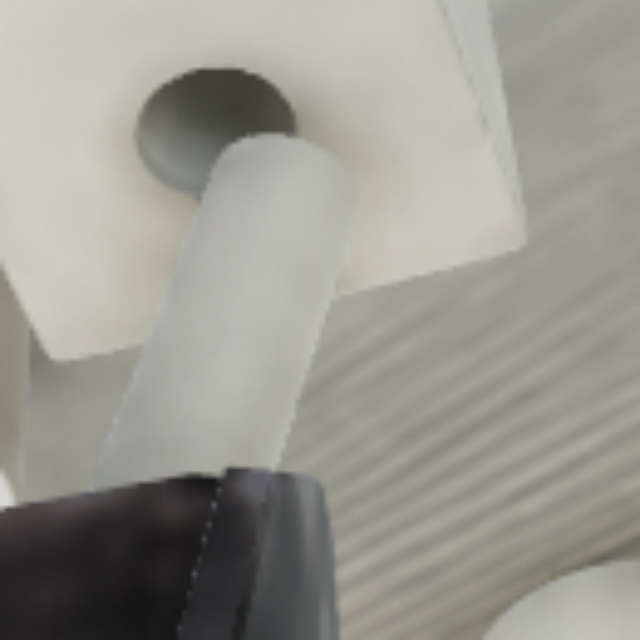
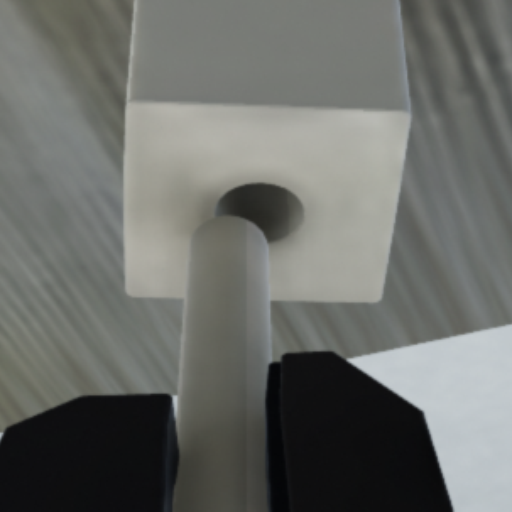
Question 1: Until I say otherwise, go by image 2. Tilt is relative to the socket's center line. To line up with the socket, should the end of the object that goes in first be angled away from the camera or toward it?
toward

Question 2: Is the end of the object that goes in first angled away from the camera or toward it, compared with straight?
away

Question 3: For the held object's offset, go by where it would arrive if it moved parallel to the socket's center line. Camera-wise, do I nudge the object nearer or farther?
nearer

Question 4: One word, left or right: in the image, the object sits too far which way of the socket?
left

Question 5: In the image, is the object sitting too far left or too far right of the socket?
Left
